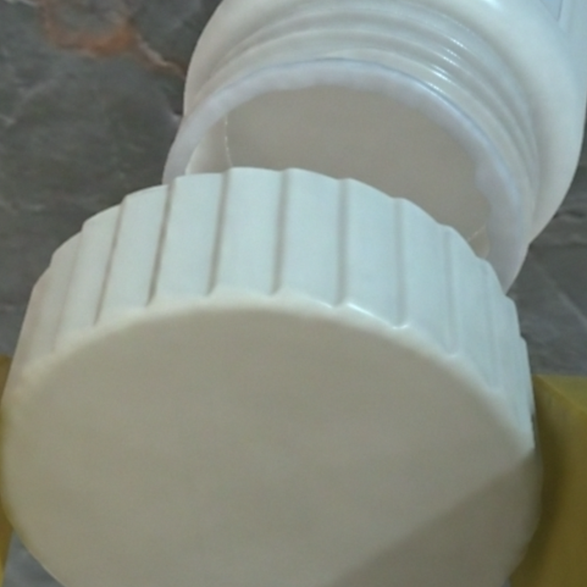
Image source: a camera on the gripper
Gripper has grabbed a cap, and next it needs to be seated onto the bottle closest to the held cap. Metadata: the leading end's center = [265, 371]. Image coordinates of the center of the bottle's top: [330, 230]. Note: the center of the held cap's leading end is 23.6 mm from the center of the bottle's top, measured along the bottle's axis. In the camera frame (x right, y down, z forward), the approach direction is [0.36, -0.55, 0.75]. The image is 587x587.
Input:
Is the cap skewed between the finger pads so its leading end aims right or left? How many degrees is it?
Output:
Right, 1.8°

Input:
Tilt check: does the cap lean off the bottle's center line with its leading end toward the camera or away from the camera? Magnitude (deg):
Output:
Toward, 1.2°

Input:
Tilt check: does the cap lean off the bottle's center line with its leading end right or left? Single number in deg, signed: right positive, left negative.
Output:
-11.5

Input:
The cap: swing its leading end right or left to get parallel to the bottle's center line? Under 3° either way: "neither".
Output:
Right

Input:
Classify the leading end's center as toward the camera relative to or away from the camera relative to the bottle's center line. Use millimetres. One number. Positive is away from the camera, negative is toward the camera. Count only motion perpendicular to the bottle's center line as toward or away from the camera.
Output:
0
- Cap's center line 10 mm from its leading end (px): [258, 458]
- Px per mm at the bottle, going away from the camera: 8.4
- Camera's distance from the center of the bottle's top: 12.6 cm
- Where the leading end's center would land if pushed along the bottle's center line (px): [322, 226]
